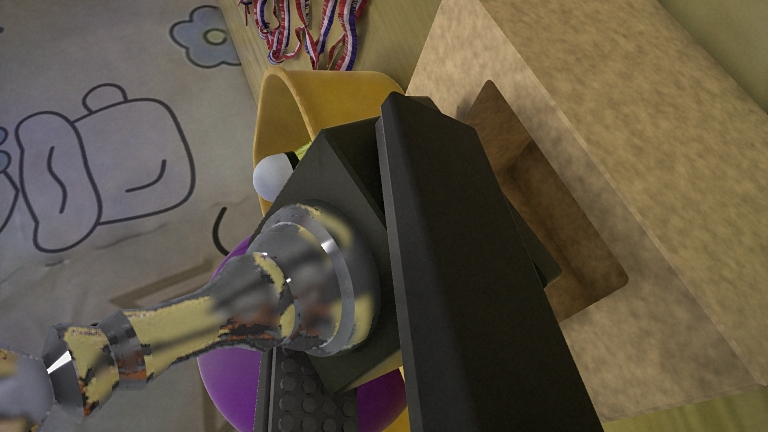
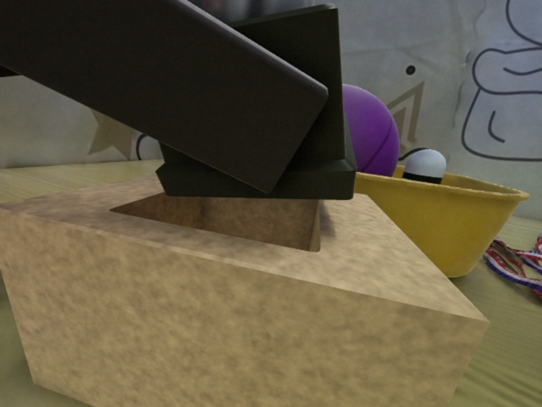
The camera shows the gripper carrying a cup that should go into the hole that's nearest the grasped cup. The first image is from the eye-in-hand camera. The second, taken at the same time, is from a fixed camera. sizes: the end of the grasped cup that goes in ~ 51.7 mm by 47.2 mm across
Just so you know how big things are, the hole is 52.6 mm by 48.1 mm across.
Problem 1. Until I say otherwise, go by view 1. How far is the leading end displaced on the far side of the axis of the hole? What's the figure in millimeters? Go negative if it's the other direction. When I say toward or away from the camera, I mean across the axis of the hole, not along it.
10
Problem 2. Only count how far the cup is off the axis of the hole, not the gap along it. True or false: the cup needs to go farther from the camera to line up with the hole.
False
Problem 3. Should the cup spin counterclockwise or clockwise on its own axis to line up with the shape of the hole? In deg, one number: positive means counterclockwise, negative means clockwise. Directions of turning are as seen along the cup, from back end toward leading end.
1
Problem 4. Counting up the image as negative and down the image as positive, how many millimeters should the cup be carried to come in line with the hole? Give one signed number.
+3 mm
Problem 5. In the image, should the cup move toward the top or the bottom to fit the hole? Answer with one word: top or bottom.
bottom
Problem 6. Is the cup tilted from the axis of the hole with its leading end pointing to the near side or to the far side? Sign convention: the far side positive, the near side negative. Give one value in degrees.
23
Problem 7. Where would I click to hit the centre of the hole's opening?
(500, 225)
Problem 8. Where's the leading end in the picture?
(428, 234)
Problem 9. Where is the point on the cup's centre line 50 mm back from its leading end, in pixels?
(261, 297)
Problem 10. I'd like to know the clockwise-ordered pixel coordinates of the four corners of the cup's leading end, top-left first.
(426, 92), (565, 273), (431, 359), (334, 207)
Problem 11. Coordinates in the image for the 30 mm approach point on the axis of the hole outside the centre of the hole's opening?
(395, 260)
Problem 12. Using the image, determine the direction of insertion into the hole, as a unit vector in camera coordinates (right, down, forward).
[0.88, -0.25, 0.41]
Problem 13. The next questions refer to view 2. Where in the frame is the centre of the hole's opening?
(239, 202)
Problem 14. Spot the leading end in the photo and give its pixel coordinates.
(268, 159)
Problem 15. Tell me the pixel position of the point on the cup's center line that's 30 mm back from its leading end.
(253, 54)
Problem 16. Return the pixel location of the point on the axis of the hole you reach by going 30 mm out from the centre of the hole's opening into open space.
(246, 104)
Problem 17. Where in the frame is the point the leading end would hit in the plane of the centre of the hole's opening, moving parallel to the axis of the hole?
(264, 199)
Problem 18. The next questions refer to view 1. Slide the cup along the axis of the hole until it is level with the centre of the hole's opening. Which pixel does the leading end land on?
(474, 219)
